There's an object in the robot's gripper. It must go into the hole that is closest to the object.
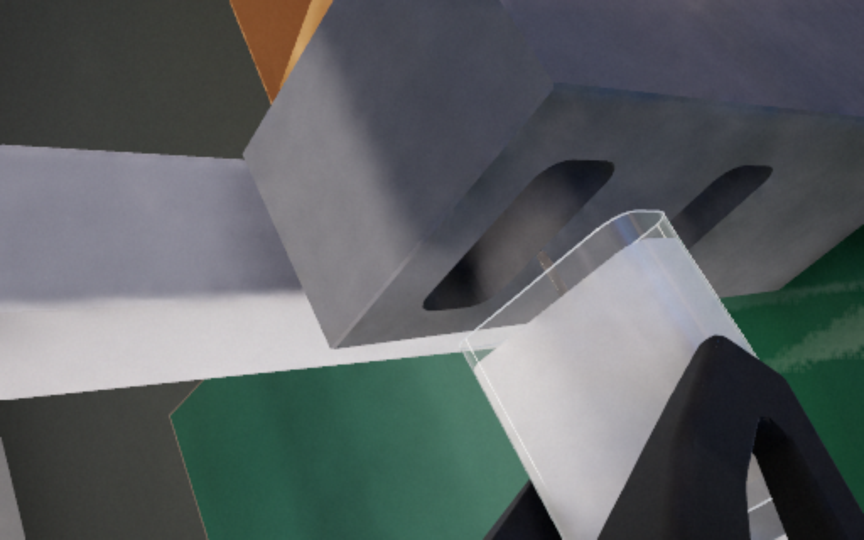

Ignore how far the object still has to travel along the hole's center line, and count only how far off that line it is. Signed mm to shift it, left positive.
2.7 mm

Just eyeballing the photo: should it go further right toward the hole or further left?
It should go further left.

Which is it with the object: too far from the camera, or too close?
Too close to the camera, 1.3 mm.

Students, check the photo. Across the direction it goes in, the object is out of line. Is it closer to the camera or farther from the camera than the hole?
Closer

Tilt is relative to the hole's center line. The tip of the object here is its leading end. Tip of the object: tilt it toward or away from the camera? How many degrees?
Away, 4°

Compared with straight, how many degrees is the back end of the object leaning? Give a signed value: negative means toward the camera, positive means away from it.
+4°
